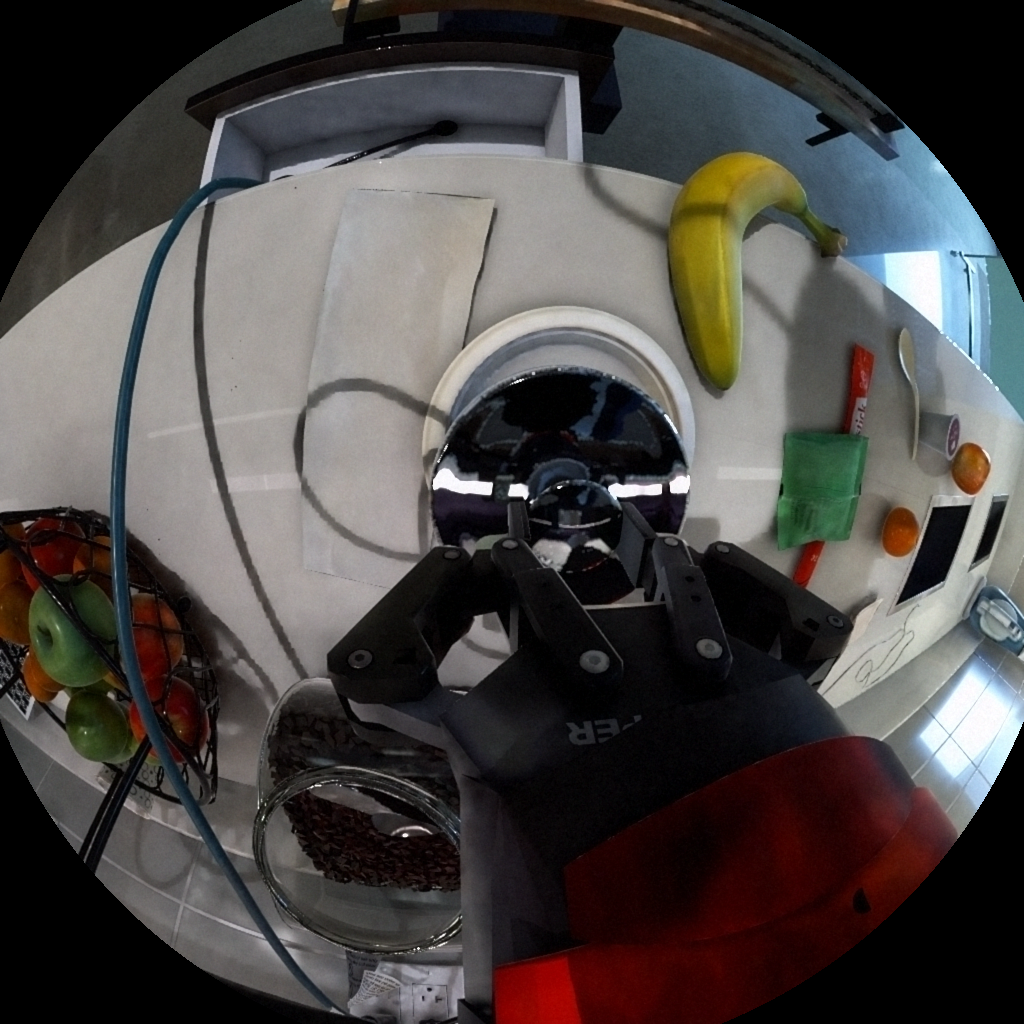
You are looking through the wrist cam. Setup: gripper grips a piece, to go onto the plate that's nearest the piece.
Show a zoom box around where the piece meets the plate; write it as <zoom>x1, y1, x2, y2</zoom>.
<zoom>240, 180, 780, 720</zoom>
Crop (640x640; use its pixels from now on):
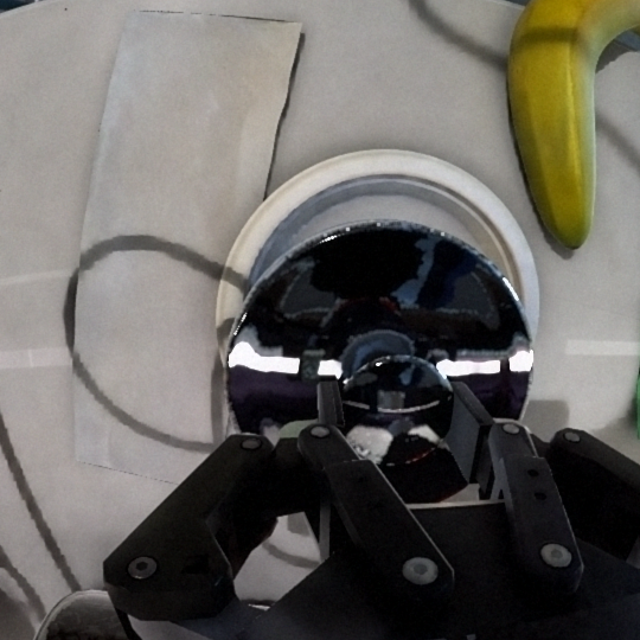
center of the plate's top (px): (394,324)
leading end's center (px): (380,372)
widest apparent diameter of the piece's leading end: 291 px
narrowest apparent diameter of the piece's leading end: 272 px
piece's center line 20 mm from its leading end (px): (387,389)
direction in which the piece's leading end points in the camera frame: [-0.02, -0.39, 0.92]
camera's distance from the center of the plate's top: 19.8 cm
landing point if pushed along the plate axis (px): (377,367)
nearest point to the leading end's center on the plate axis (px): (397,327)
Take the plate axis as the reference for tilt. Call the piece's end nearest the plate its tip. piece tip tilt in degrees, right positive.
5
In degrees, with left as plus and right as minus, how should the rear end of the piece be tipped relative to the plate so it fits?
-5°
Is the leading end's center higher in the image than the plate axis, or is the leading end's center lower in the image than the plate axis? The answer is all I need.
lower
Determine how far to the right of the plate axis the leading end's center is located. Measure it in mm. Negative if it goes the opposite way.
-6.9
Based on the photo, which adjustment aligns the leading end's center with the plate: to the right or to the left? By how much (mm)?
6.9 mm right
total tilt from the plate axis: 5°
